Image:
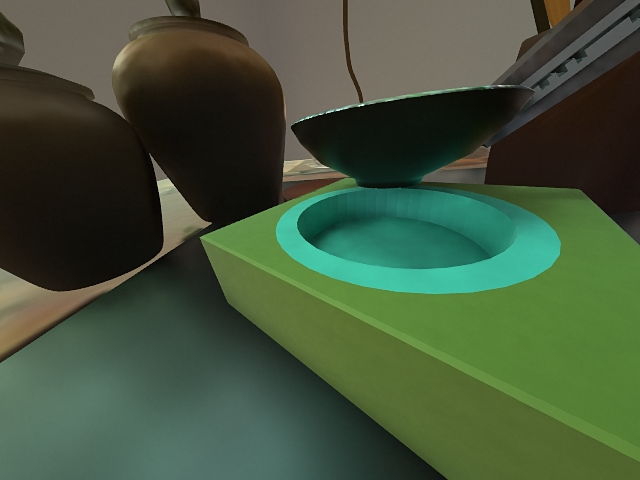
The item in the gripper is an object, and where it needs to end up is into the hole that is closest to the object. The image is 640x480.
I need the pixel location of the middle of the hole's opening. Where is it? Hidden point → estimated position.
[389, 212]
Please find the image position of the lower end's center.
[387, 182]
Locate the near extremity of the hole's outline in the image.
[387, 267]
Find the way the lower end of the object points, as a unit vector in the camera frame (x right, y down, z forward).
[0.09, 0.90, 0.42]
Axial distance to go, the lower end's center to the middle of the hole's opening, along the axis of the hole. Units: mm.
6 mm
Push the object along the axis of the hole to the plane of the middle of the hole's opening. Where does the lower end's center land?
[386, 194]
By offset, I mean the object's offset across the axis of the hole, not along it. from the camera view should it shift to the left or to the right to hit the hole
to the right
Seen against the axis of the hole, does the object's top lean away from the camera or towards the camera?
Away
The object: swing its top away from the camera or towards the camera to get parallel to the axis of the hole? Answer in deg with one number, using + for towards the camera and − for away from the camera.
3
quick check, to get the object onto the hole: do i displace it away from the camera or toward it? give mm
toward the camera, 24 mm
